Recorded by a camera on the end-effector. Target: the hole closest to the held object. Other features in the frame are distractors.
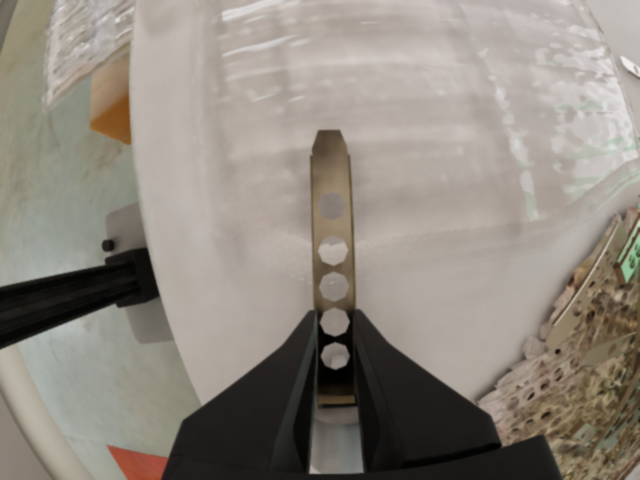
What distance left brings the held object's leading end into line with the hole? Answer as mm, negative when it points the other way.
-3
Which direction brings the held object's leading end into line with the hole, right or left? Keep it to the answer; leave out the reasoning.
Right
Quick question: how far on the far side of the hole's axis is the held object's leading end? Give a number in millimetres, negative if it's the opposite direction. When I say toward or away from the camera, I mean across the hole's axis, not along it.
-4
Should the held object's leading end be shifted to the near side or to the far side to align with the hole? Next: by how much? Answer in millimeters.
Far side, 4 mm
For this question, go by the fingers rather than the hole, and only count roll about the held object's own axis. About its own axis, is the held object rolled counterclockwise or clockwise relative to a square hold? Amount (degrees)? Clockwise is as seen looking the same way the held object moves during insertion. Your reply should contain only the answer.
Counterclockwise, 1°
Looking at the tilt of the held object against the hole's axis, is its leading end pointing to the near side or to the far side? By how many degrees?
Near side, 7°
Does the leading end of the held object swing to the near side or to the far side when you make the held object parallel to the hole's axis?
Far side
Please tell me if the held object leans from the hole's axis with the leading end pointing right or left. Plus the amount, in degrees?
Left, 1°
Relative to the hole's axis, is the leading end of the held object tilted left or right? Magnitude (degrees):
Left, 1°
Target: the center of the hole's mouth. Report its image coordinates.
[342, 399]
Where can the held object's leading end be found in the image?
[336, 399]
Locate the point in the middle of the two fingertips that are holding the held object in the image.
[334, 320]
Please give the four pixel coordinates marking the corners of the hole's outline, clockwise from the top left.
[320, 393], [364, 391], [367, 405], [319, 407]
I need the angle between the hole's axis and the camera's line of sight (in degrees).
55°
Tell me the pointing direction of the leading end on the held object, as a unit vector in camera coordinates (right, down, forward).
[0.03, 1.00, -0.07]
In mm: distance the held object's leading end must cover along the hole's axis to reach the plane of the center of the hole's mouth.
3 mm
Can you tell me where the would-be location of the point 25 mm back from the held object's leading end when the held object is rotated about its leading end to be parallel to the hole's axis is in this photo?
[334, 348]
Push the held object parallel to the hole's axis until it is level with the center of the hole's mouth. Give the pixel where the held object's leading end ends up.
[336, 405]
